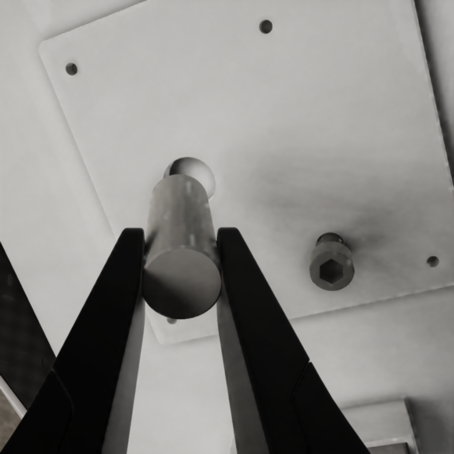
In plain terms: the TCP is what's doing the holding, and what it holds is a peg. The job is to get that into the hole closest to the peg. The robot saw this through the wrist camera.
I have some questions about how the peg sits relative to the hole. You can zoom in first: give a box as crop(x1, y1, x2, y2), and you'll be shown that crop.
crop(10, 110, 240, 340)
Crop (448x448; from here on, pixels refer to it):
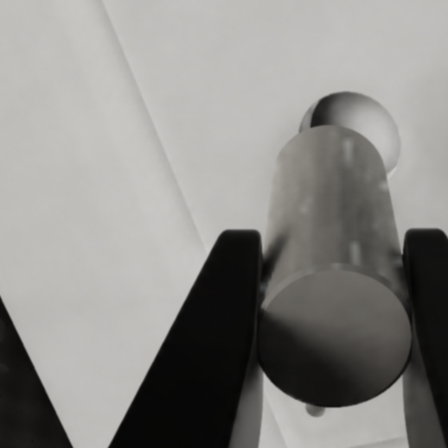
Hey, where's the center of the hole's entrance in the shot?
[349, 143]
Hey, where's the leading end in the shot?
[329, 178]
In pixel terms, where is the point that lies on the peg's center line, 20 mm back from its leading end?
[331, 230]
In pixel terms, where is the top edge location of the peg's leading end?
[327, 124]
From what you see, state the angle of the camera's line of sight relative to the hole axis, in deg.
20.6
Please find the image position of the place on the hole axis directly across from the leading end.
[310, 187]
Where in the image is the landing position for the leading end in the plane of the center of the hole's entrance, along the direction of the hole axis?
[366, 135]
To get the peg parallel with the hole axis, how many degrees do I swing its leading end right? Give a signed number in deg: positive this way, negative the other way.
15.0
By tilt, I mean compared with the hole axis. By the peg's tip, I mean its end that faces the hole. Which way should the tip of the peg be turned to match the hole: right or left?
Right
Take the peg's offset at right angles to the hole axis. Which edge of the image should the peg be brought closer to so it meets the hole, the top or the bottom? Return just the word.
bottom
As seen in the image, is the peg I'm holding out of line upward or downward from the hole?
upward
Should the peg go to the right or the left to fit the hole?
It should go to the left.
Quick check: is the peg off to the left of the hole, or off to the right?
It's off to the right.
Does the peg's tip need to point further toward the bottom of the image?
Yes
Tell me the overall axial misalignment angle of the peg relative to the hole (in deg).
15.1
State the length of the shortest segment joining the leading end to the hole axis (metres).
0.0032
